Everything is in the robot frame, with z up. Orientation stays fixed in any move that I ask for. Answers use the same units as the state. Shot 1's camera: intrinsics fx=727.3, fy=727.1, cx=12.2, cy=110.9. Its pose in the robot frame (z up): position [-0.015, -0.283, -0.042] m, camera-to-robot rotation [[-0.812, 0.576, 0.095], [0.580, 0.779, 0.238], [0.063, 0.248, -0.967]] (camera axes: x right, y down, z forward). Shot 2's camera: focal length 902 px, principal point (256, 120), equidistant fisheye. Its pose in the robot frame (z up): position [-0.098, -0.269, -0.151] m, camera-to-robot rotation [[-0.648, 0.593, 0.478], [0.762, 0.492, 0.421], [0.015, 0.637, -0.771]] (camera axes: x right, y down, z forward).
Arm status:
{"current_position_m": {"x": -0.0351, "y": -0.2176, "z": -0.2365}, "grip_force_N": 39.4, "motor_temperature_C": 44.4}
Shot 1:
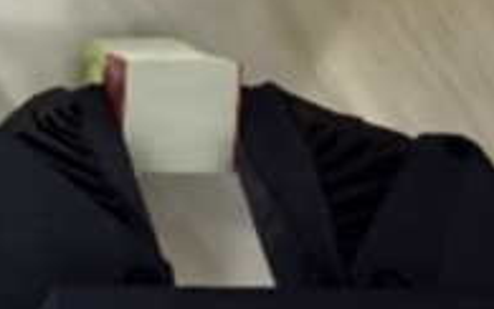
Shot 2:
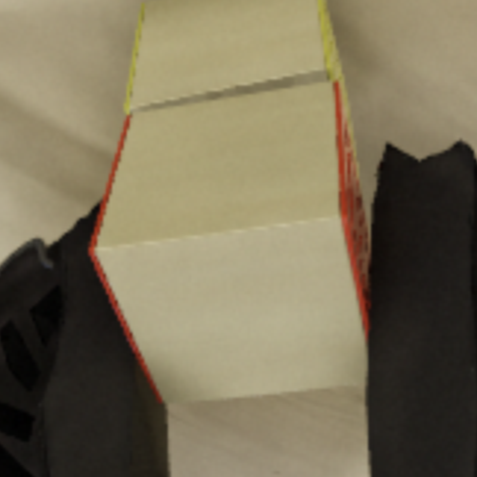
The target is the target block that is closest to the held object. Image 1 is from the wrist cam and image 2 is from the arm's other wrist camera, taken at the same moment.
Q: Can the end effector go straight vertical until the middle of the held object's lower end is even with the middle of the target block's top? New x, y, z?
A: {"x": -0.0351, "y": -0.2176, "z": -0.2403}
